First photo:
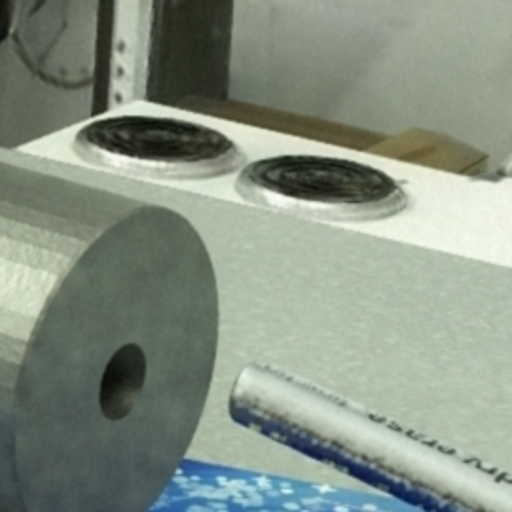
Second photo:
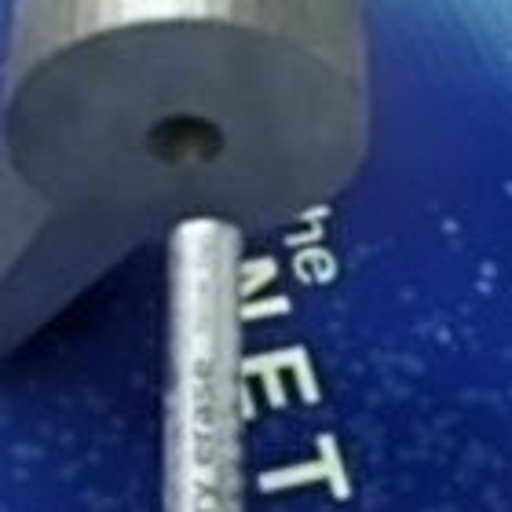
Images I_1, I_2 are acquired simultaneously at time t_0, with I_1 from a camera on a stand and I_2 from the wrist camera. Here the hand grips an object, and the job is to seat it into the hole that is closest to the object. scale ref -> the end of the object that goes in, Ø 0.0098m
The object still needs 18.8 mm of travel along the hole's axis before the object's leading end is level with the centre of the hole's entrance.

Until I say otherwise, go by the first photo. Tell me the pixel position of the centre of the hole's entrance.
(122, 382)
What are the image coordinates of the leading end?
(244, 388)
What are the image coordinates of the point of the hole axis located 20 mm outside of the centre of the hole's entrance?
(237, 418)
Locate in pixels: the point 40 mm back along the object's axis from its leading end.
(484, 500)
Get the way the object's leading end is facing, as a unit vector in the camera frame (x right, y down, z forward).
[-0.85, -0.40, 0.35]
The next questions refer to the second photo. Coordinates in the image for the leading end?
(205, 234)
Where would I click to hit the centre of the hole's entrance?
(184, 140)
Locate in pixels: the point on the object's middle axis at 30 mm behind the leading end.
(204, 446)
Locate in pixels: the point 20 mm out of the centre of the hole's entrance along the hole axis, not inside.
(181, 254)
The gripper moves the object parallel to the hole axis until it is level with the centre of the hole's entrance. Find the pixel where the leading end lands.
(207, 126)
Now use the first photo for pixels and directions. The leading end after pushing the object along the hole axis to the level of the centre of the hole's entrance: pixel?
(136, 355)
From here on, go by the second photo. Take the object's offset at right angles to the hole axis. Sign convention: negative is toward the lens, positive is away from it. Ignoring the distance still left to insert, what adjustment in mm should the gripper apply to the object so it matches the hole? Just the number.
3.4
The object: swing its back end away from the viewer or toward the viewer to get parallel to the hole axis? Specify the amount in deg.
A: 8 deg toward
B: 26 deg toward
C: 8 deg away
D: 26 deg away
A
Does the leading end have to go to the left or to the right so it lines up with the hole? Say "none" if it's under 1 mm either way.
Left
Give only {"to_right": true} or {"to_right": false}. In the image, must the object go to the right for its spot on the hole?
{"to_right": false}
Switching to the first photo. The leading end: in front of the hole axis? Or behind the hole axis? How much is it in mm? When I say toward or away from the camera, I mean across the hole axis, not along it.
Behind, 1.5 mm
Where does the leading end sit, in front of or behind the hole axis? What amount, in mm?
Behind, 1.5 mm
